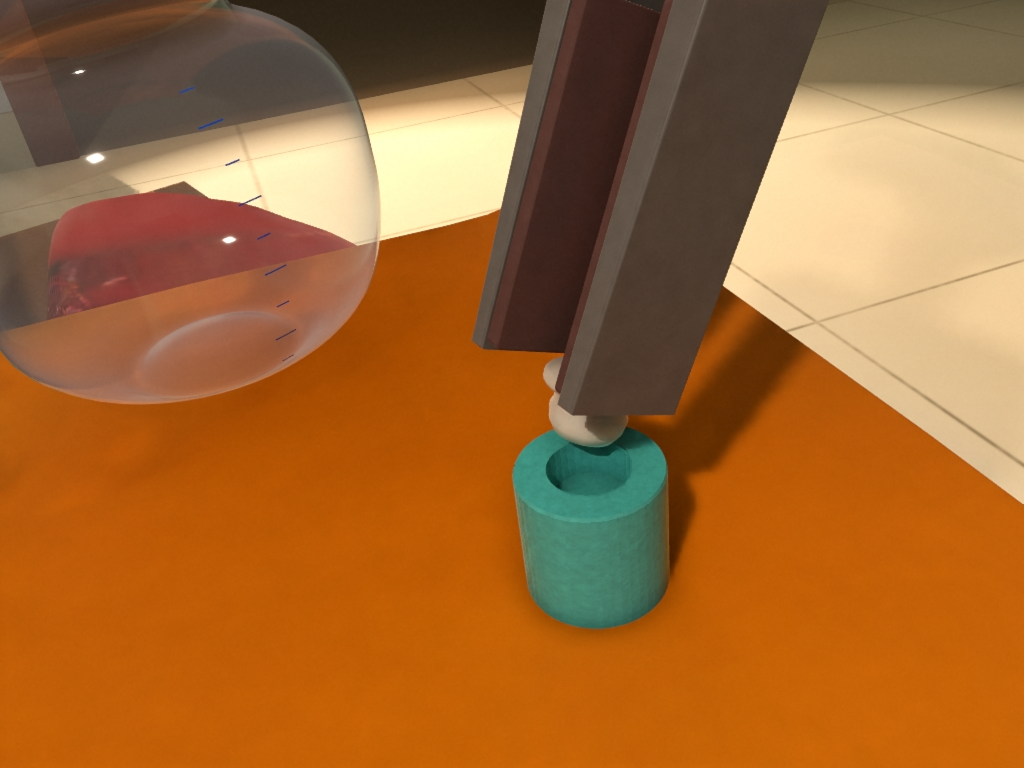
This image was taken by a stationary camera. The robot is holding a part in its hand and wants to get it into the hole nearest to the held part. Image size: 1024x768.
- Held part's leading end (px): [583, 433]
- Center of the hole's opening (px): [589, 466]
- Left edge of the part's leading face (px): [547, 425]
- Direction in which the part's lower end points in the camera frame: [-0.19, 0.91, 0.36]
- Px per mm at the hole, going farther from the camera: 3.9
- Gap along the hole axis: 2.4 mm
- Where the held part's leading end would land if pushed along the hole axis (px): [584, 444]
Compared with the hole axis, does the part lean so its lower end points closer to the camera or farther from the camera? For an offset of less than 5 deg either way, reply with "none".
Closer
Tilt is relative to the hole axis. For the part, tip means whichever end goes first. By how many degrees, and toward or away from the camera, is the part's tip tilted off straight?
12 degrees, toward the camera.
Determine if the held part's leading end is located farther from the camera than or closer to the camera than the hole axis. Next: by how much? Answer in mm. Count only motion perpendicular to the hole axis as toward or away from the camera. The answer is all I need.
6.0 mm farther
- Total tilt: 21 deg
